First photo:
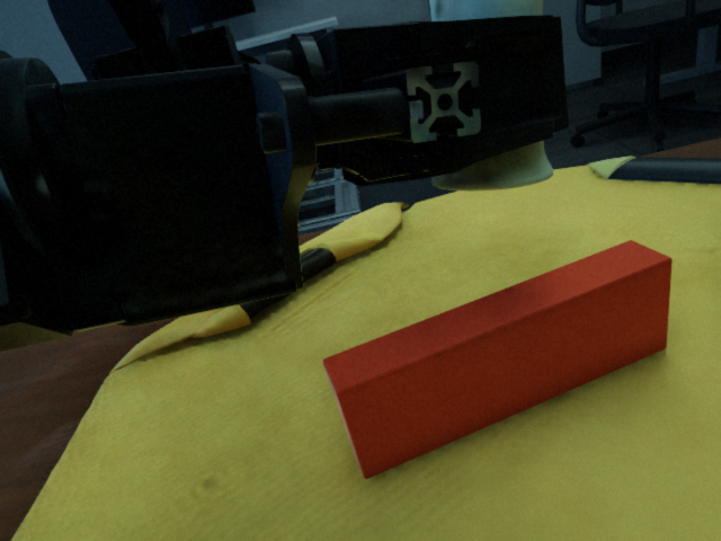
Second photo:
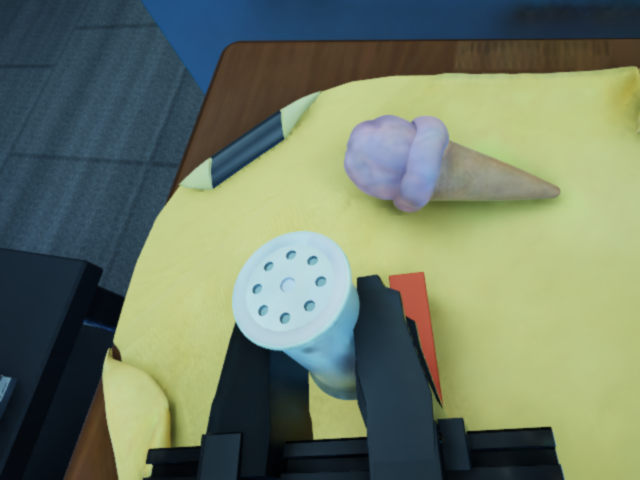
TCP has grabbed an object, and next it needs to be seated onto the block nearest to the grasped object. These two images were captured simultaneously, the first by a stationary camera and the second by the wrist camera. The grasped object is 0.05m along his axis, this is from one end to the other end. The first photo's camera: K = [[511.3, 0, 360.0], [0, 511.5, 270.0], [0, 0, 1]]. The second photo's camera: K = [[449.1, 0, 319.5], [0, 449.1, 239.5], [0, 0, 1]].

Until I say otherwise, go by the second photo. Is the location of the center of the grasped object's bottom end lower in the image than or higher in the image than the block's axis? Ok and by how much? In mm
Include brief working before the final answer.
Leading end at (352,351), block at (421,393)
Gap along the axis ≈ 23.6 mm
Pushed straight on, it lands at (362,362)
Its miss has a component of 32.4 px toward the top of the picture
Scale that way ≈ 2.96 px/mm
Offset = 32.4 / 2.96 = 10.9 mm
Answer: Higher, 10.9 mm
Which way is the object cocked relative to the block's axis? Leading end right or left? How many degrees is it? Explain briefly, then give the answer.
Leading end at (352,351)
30 mm back along its center line: (318,316)
If it were straight, that would be at (332,332)
The difference has a component of 14.7 px left
At about 3.79 px/mm, that's 14.7 / 3.79 = 3.9 mm
Its top leans asin(3.9 / 30) = 7° that way, so its leading end points right
Answer: Right, 7 deg
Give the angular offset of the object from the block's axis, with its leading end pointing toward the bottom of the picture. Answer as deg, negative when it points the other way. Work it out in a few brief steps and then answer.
Leading end at (352,351)
30 mm back along its center line: (318,316)
If it were straight, that would be at (332,332)
The difference has a component of 17.2 px toward the top of the picture
At about 3.85 px/mm, that's 17.2 / 3.85 = 4.5 mm
Its top leans asin(4.5 / 30) = 9° that way, so its leading end points toward the bottom of the picture
Answer: 9
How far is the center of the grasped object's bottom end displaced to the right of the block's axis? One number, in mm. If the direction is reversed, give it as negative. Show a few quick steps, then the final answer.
Leading end at (352,351), block at (421,393)
Gap along the axis ≈ 23.6 mm
Pushed straight on, it lands at (362,362)
Its miss has a component of 56.6 px left
Scale that way ≈ 2.86 px/mm
Offset = 56.6 / 2.86 = 19.8 mm
Answer: -19.8
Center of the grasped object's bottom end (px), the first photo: (490,180)
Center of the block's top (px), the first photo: (499,307)
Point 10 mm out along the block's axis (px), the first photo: (495,271)
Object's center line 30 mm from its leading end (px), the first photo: (486,52)
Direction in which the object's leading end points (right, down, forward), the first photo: [0.11, 0.94, 0.32]
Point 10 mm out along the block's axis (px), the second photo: (420,390)
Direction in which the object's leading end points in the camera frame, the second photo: [0.35, 0.50, 0.79]
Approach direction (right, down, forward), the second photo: [0.23, 0.38, 0.90]
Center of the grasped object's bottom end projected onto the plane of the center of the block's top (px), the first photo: (499,260)
